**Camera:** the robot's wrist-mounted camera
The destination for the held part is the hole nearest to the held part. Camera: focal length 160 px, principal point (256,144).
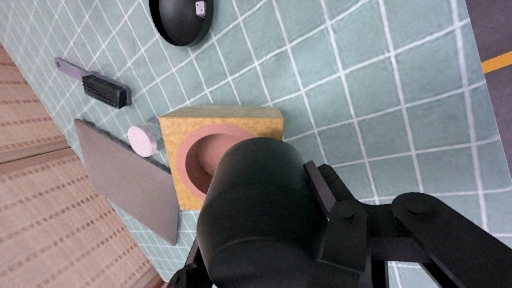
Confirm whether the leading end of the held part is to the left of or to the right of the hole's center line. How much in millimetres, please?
35.1 mm right

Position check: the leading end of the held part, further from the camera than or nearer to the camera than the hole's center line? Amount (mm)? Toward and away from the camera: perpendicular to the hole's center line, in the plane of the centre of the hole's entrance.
15.5 mm nearer

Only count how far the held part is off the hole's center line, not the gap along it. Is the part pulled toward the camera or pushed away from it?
pulled

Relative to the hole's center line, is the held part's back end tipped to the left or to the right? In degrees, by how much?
1° left

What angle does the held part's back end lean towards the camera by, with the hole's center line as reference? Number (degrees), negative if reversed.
0

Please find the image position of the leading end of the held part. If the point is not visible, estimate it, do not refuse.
(262,181)

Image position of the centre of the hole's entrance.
(224,169)

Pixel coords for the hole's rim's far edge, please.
(220,199)

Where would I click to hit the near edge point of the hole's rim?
(229,134)

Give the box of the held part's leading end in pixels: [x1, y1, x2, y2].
[215, 137, 309, 215]

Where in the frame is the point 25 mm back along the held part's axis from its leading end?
(262,203)

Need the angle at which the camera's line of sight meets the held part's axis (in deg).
36

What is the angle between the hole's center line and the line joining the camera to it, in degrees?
35

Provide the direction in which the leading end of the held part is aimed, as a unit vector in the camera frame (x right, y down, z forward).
[0.04, -0.39, 0.92]

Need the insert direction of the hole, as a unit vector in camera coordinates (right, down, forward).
[0.02, -0.40, 0.92]

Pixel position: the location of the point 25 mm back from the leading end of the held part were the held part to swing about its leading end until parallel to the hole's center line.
(262,203)

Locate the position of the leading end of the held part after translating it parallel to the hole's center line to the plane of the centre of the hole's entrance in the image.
(261,163)
